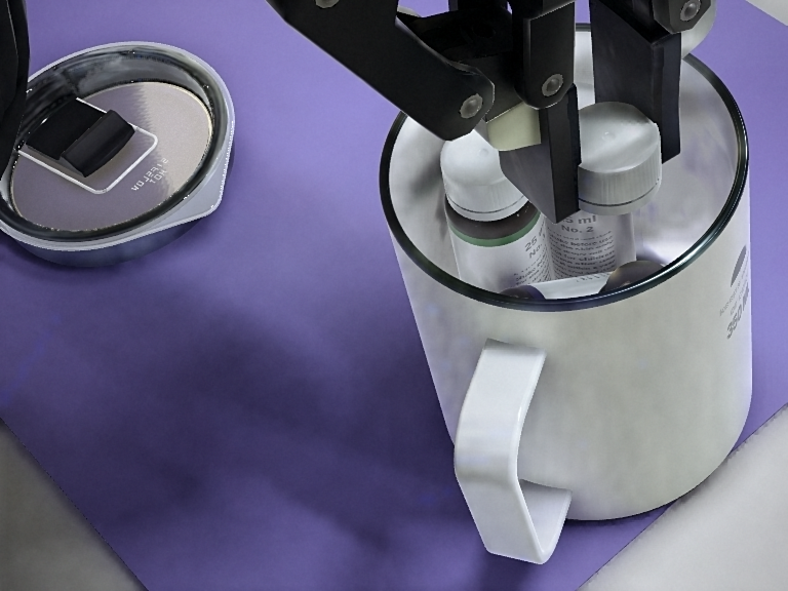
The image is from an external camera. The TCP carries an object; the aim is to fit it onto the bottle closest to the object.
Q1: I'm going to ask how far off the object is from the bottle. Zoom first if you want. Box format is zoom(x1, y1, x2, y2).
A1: zoom(490, 110, 750, 370)
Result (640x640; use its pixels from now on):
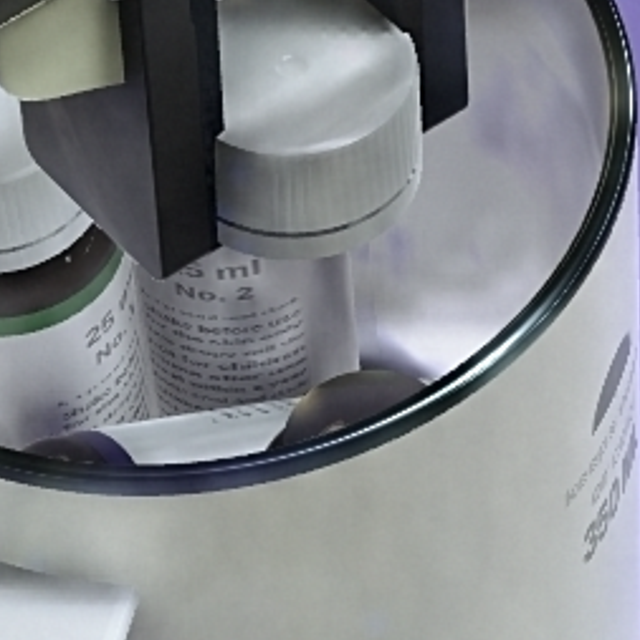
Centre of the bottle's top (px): (369, 438)
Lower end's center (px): (296, 170)
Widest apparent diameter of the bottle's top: 172 px
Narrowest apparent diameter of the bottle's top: 136 px
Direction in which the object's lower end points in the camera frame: [0.12, 0.62, 0.77]
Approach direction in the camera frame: [0.18, 0.58, 0.79]
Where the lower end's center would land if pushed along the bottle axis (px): (322, 392)

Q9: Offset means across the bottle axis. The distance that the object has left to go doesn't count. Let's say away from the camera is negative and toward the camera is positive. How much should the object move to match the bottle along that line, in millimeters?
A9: +5.9 mm

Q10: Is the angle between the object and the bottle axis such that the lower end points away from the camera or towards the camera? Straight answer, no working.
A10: Towards

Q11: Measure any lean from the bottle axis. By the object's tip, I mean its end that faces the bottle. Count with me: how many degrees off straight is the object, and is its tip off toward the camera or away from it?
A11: 3 degrees, toward the camera.

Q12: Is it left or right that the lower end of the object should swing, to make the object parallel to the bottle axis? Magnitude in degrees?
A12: 3° right

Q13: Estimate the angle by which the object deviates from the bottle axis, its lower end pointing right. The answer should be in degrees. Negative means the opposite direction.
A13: -3
